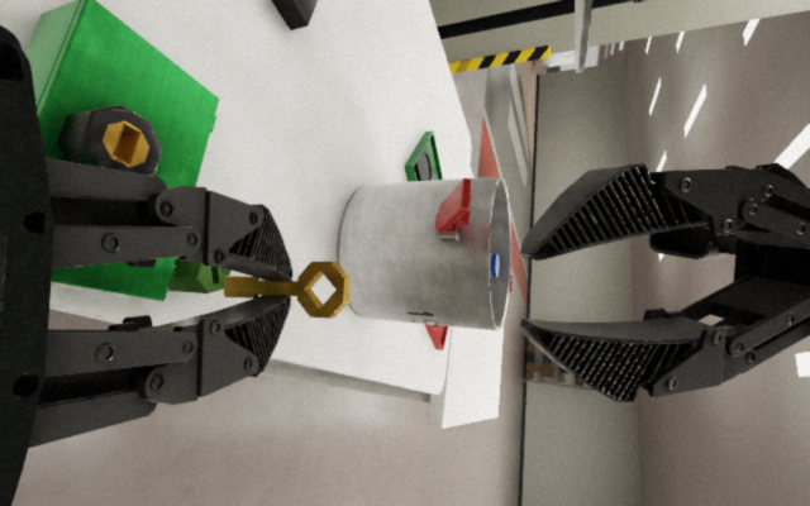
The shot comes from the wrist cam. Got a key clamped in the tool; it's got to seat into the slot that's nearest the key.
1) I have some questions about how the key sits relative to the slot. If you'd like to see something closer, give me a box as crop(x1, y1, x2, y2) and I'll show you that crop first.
crop(200, 210, 330, 340)
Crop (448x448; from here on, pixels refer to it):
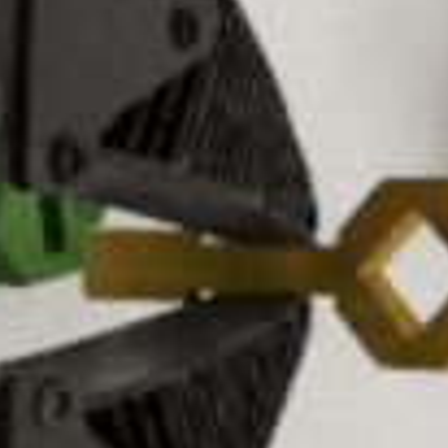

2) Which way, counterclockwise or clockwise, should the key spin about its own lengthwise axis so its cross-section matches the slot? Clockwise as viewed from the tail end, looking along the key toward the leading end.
Counterclockwise

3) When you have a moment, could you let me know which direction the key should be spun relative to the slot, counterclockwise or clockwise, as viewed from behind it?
Counterclockwise

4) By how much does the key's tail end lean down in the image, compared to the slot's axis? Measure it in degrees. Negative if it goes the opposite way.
-1.5

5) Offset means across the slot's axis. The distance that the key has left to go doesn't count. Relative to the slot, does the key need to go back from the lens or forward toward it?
Back from the lens, 3 mm.

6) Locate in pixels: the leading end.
(85, 262)

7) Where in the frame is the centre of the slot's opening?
(52, 218)

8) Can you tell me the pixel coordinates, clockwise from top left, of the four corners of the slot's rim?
(36, 184), (58, 179), (67, 250), (46, 256)

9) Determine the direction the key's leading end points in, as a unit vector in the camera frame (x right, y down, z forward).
[-0.92, 0.01, 0.38]

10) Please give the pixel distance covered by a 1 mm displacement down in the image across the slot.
6.3

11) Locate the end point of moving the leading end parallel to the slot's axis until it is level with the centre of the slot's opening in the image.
(33, 259)

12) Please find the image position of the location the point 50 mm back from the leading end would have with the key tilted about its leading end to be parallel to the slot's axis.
(352, 280)
